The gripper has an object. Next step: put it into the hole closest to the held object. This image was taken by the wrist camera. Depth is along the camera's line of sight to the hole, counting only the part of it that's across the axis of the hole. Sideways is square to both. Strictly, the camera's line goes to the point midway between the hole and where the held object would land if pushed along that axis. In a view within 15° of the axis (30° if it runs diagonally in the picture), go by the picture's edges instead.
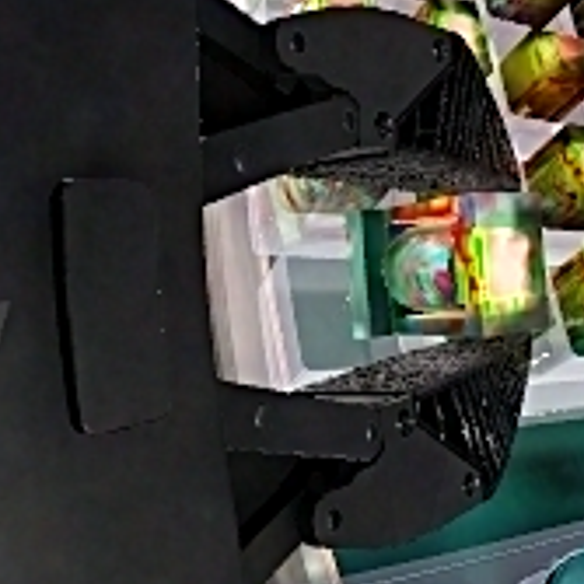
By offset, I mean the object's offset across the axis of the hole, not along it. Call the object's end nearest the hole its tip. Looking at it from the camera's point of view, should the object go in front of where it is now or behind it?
front
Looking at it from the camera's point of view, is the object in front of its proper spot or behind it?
behind
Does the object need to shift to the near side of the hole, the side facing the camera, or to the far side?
near
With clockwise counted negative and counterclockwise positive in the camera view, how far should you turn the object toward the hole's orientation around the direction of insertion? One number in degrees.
-6.5°
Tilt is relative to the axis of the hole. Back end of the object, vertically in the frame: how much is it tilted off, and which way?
19.8°, down
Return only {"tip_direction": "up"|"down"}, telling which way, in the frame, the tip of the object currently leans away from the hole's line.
{"tip_direction": "up"}
